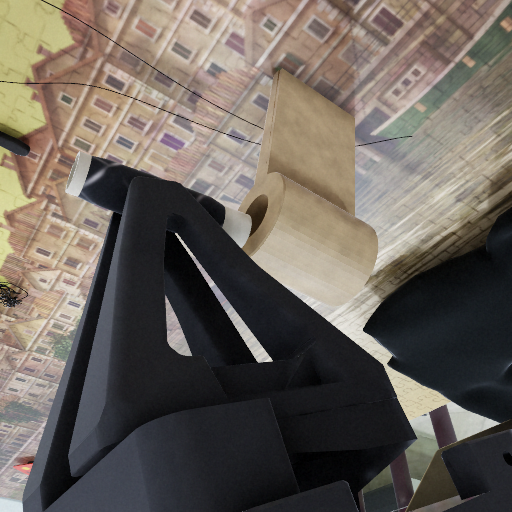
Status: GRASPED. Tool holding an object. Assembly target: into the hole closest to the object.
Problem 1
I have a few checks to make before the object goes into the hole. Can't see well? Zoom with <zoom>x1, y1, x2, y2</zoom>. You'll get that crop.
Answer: <zoom>80, 110, 300, 330</zoom>
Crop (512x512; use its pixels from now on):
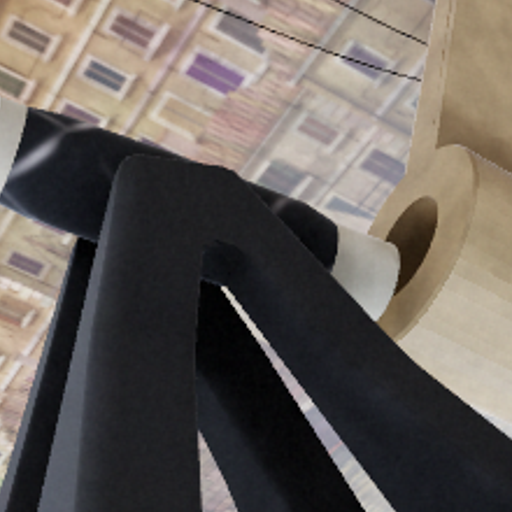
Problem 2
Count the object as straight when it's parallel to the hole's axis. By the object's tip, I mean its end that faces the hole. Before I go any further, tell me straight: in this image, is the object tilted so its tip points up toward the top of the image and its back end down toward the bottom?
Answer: Yes
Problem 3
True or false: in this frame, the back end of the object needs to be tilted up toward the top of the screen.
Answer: True
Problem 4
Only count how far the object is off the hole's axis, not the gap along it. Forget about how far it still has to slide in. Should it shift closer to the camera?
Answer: No
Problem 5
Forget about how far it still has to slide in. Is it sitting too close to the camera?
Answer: Yes
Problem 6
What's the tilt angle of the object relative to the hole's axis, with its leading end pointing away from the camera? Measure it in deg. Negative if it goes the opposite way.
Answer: 2.1
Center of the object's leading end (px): [376, 284]
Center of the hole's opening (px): [404, 247]
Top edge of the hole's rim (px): [430, 196]
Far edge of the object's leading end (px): [361, 276]
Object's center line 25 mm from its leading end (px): [203, 222]
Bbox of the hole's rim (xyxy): [372, 196, 438, 299]
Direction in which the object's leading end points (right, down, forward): [0.85, 0.29, 0.44]
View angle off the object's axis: 66.1°
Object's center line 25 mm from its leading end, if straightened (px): [210, 201]
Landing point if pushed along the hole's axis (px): [394, 293]
